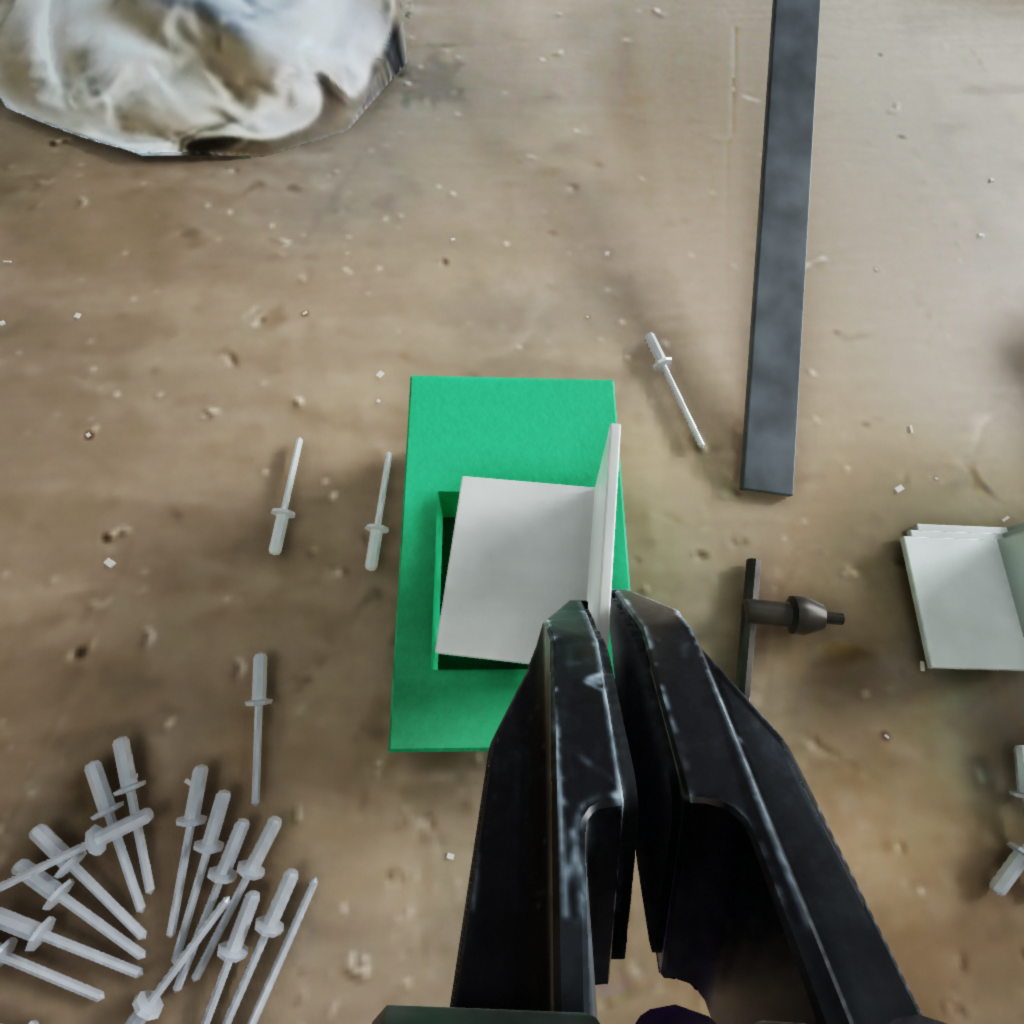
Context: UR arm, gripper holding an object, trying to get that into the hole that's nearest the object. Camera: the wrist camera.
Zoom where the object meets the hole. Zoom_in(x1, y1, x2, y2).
zoom_in(300, 430, 620, 750)
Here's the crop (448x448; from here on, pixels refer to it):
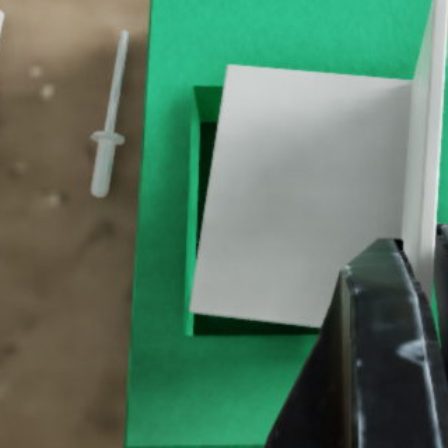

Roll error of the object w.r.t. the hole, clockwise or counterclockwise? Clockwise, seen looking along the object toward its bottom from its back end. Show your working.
Across its bottom, its midline runs from (210, 184) to (415, 204)
Matched to the hole, that would run from (209, 196) to (415, 192)
So it's rolled about 7° clockwise
Answer: Clockwise

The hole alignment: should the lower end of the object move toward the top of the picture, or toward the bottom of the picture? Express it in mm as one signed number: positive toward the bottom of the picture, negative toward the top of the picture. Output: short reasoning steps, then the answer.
Bottom at (311, 194), hole at (291, 204)
Gap along the axis ≈ 4.6 mm
Pushed straight in, it lands at (309, 200)
Its miss has a component of 4.1 px toward the top of the picture
Scale that way ≈ 5.78 px/mm
Offset = 4.1 / 5.78 = 0.7 mm
Answer: 0.7

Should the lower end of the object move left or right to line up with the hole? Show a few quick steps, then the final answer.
Bottom at (311, 194), hole at (291, 204)
Gap along the axis ≈ 4.6 mm
Pushed straight in, it lands at (309, 200)
Its miss has a component of 18.6 px right
Scale that way ≈ 5.87 px/mm
Offset = 18.6 / 5.87 = 3.2 mm
Answer: Left

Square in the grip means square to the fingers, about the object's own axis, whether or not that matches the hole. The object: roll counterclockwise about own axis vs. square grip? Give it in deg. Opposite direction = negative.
-6

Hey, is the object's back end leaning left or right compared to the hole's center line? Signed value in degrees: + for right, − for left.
-6

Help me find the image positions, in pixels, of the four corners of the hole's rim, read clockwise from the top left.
(192, 85), (386, 87), (399, 334), (183, 335)

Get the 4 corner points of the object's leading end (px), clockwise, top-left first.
(228, 68), (423, 85), (406, 338), (190, 313)

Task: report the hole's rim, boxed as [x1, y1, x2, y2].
[183, 85, 399, 335]

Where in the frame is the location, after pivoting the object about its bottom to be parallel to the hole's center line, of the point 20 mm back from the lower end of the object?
(321, 162)

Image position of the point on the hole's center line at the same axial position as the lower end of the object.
(292, 198)

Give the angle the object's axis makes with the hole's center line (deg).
6
